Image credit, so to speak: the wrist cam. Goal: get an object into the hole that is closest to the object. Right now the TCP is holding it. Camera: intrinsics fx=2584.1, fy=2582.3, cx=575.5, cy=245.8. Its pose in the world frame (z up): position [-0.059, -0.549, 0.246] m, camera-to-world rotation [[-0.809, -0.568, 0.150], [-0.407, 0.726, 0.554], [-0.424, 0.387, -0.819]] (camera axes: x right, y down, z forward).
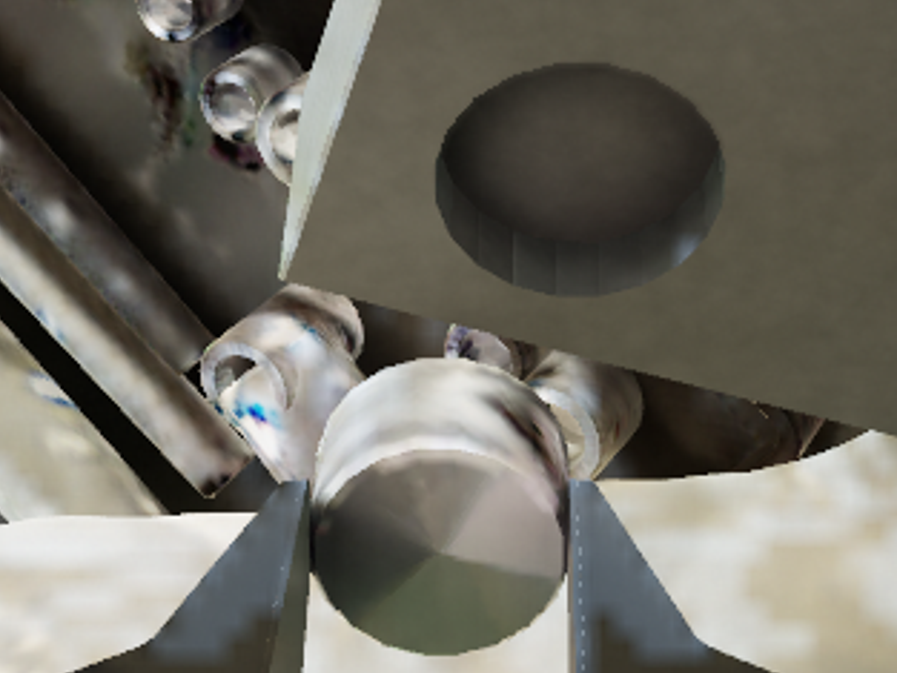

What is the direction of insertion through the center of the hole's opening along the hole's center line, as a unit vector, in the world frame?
[0.48, 0.00, -0.88]
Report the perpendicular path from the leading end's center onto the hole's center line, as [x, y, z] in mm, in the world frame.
[-5.6, -10.8, -3.0]
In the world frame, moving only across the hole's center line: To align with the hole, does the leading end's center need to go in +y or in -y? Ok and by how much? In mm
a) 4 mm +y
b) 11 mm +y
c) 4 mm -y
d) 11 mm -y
d
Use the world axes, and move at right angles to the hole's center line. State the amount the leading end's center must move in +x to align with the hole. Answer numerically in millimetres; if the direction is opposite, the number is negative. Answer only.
-6
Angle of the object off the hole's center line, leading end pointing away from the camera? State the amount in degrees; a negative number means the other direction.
11
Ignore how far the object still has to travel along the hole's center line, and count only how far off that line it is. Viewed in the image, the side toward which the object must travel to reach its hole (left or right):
Right
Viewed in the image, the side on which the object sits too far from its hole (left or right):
Left
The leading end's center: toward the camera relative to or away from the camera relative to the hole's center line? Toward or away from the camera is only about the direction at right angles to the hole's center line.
away
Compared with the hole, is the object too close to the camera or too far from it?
Too far
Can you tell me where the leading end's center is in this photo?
[444, 461]
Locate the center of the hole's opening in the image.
[580, 183]
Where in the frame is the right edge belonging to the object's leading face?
[569, 462]
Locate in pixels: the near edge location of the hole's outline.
[583, 61]
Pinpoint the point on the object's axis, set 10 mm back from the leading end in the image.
[440, 537]
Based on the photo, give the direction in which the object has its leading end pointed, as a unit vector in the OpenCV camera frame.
[-0.02, -0.46, 0.89]
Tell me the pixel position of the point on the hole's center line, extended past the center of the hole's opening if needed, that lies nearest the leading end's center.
[584, 384]
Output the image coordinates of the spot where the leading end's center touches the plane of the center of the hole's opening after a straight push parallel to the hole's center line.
[452, 257]
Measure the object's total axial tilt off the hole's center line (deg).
11 degrees
